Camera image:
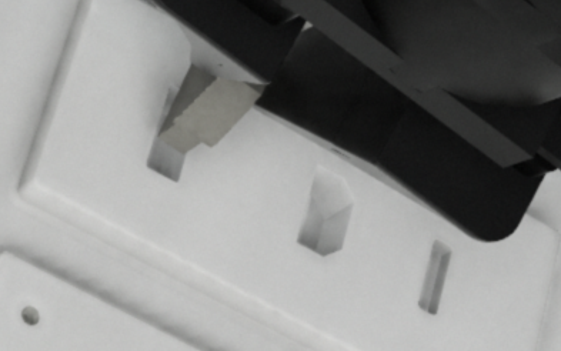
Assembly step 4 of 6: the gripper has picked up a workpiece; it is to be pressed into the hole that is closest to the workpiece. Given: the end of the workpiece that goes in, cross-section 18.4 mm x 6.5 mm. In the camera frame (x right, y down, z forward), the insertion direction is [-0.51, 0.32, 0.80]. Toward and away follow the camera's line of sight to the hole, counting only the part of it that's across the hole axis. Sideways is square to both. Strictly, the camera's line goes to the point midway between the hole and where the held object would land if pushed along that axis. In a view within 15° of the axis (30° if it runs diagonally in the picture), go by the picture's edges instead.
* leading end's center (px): [186, 110]
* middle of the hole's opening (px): [174, 133]
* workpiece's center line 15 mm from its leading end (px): [224, 83]
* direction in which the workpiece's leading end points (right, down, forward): [-0.51, 0.31, 0.81]
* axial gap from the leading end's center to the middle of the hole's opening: 4.4 mm
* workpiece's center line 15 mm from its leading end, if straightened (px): [225, 82]
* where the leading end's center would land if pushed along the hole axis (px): [175, 117]
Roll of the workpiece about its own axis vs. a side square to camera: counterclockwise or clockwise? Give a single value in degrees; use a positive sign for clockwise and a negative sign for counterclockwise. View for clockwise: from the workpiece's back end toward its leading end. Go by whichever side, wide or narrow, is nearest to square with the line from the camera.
-25
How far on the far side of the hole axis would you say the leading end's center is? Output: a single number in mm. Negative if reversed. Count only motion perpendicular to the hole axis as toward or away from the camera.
2.5
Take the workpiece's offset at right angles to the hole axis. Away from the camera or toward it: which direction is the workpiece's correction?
Toward the camera.
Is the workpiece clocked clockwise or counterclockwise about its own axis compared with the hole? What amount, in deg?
clockwise, 7°
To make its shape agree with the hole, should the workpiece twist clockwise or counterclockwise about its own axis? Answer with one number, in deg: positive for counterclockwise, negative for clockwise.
7
